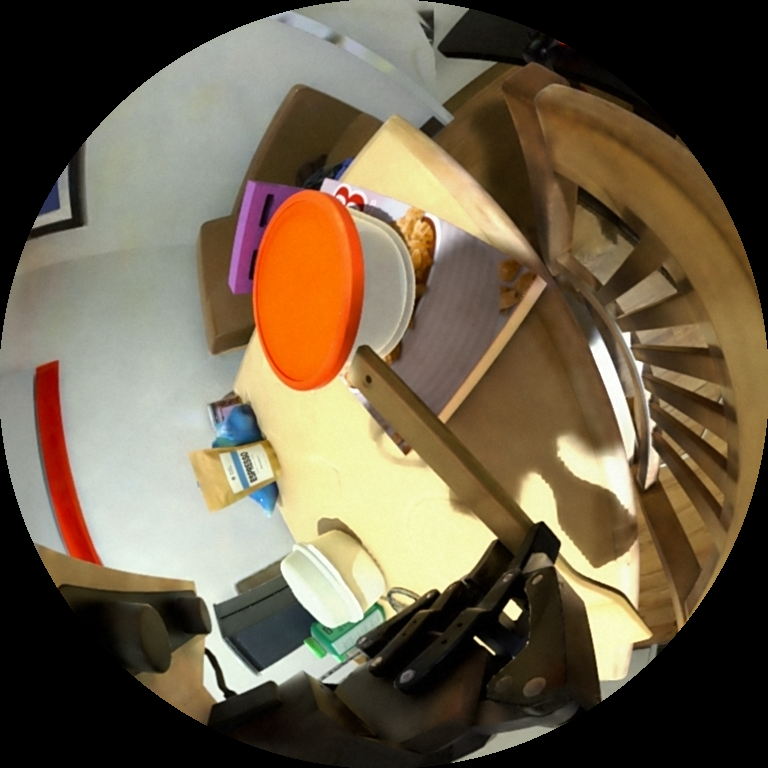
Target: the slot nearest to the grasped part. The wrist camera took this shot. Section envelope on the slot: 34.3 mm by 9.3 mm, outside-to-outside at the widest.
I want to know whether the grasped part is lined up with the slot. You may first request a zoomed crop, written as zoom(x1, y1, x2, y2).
zoom(180, 170, 540, 530)
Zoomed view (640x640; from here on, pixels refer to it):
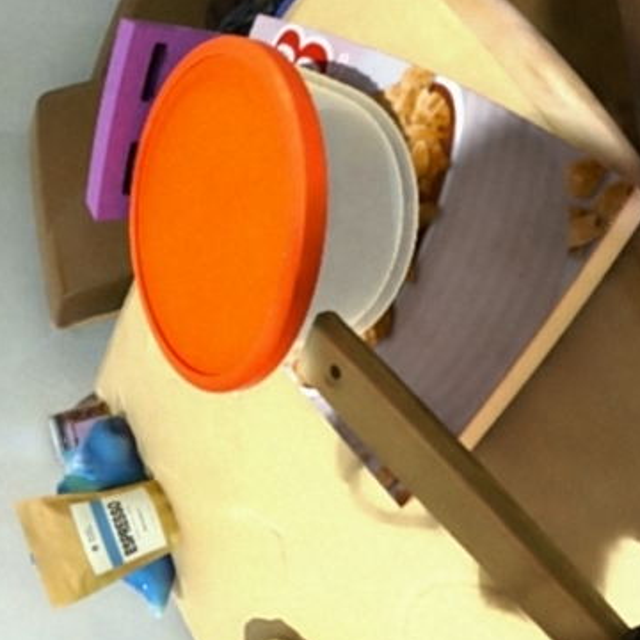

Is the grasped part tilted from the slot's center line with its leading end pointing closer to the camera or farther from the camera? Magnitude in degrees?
2 deg closer

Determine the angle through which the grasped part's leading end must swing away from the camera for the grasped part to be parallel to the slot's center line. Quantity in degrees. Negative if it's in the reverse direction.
2

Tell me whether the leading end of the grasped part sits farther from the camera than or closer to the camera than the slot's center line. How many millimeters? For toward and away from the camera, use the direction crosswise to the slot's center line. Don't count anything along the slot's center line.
5.3 mm farther

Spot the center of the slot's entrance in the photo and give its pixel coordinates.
[132, 168]

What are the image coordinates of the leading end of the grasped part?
[311, 338]

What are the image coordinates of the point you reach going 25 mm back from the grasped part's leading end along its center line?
[353, 385]

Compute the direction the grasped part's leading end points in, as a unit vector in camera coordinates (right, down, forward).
[-0.63, -0.69, 0.36]

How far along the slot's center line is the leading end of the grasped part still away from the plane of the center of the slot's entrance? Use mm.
164.7 mm

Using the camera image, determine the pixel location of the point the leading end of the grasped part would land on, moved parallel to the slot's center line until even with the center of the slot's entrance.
[158, 157]

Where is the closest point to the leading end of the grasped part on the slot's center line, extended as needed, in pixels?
[273, 360]
